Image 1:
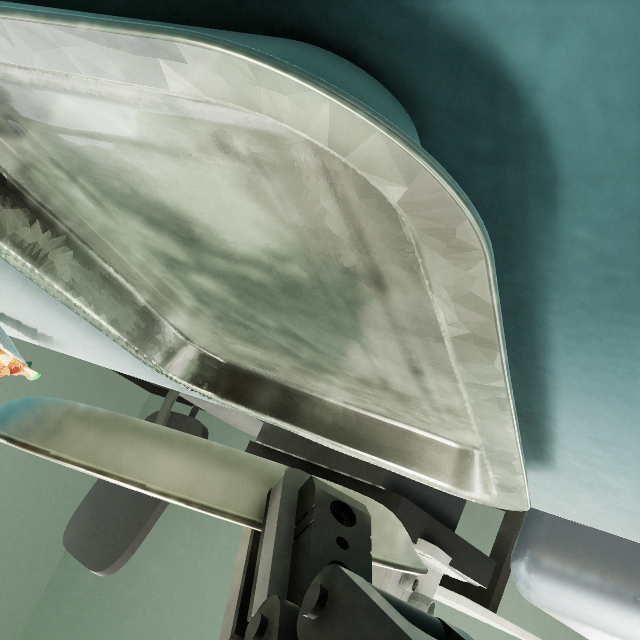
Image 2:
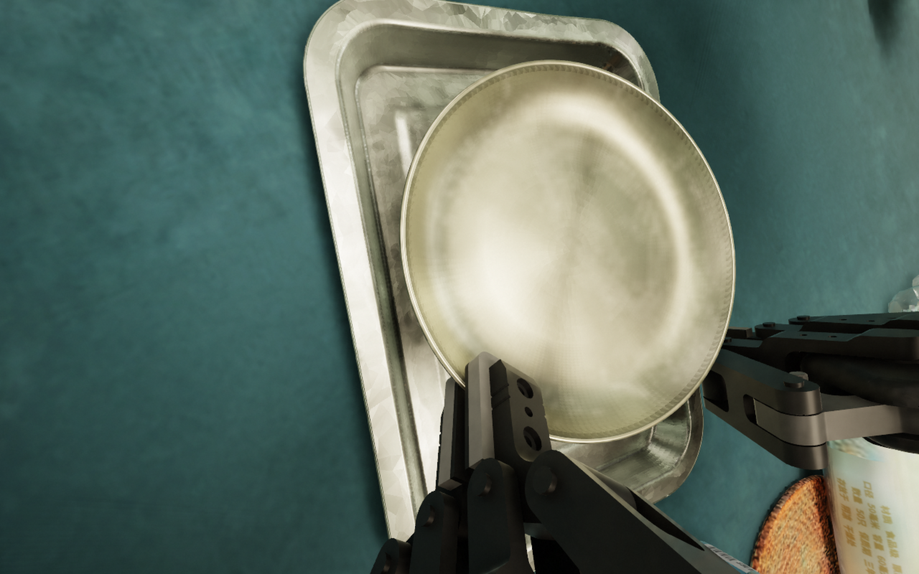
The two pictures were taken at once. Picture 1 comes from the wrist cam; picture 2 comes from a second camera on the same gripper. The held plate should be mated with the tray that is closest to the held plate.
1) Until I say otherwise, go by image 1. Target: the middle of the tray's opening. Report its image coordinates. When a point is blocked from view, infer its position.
(221, 332)
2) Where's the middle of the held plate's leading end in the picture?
(217, 447)
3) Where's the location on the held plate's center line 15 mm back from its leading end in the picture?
(200, 496)
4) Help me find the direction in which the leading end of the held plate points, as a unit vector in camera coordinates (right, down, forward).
[0.29, -0.93, 0.24]
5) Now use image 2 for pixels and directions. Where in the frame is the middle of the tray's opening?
(546, 283)
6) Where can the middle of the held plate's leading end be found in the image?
(568, 251)
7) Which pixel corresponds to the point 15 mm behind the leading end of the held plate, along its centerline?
(592, 243)
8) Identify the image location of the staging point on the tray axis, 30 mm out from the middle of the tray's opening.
(591, 280)
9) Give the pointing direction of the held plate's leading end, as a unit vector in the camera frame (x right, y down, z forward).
[-0.30, 0.11, 0.95]
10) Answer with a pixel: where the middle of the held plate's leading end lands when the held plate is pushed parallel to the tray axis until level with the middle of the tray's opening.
(525, 258)
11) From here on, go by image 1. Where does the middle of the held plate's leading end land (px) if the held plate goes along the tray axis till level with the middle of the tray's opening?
(262, 358)
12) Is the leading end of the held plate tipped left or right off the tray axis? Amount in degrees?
left, 8 degrees
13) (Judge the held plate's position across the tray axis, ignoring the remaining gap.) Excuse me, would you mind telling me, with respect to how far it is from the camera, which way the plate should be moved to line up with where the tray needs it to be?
Nearer the camera
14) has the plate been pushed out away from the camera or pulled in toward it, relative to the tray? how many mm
pushed out away from the camera, 7 mm
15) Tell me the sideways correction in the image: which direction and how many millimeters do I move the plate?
Left, 15 mm
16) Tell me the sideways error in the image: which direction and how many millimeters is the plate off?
Right, 15 mm
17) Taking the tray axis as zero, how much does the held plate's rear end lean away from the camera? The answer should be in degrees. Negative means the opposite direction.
2
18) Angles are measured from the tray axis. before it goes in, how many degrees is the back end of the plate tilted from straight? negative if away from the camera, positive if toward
-2°
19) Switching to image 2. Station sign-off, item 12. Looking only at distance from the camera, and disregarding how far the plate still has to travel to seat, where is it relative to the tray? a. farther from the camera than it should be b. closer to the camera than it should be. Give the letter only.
b
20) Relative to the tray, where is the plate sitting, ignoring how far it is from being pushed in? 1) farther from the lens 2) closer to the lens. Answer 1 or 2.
2
